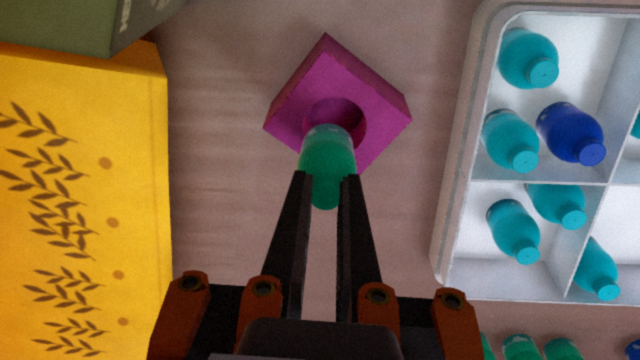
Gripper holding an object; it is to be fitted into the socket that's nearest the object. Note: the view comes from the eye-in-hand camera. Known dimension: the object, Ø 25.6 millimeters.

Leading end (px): (327,145)
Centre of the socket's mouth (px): (334,127)
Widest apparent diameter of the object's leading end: 51 px
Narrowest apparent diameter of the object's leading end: 44 px
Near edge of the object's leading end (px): (328,122)
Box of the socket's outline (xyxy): [302, 96, 366, 156]
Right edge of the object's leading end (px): (353,145)
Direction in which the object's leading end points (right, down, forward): [0.04, -0.57, 0.82]
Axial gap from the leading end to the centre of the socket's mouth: 14.0 mm
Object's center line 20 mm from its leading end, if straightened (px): (326,165)
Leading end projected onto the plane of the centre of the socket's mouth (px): (328,132)

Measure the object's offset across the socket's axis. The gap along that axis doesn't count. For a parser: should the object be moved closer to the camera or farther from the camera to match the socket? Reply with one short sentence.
It should be moved closer to the camera.

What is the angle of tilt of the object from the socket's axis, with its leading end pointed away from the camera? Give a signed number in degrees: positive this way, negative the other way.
-4

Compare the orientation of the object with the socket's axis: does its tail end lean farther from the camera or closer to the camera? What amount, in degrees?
4° farther
